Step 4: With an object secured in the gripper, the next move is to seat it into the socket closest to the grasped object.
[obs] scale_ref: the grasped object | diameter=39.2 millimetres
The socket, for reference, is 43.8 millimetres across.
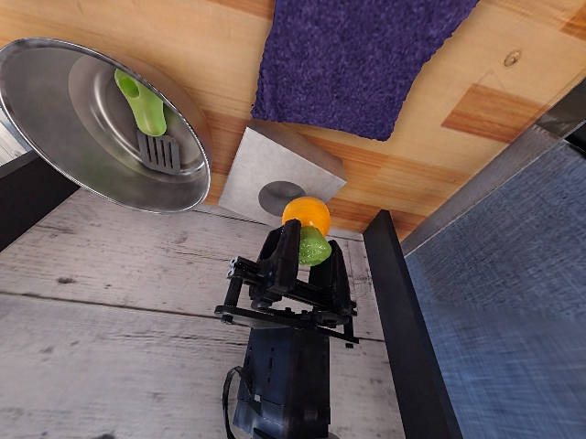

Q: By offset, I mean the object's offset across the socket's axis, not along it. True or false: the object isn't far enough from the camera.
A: False
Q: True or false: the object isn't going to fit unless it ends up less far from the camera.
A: True
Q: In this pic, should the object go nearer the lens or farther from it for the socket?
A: Nearer
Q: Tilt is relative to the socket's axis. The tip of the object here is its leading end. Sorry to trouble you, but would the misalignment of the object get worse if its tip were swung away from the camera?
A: Yes
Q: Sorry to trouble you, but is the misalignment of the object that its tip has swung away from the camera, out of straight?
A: Yes
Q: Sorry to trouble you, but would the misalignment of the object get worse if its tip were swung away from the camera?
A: Yes
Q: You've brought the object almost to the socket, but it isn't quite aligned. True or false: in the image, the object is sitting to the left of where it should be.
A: False
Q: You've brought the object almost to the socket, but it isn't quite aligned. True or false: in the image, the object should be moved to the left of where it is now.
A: True
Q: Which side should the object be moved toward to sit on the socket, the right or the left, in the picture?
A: left
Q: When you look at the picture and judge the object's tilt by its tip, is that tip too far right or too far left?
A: The tip is too far left.
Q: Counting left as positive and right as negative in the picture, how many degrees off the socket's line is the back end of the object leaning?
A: -4°
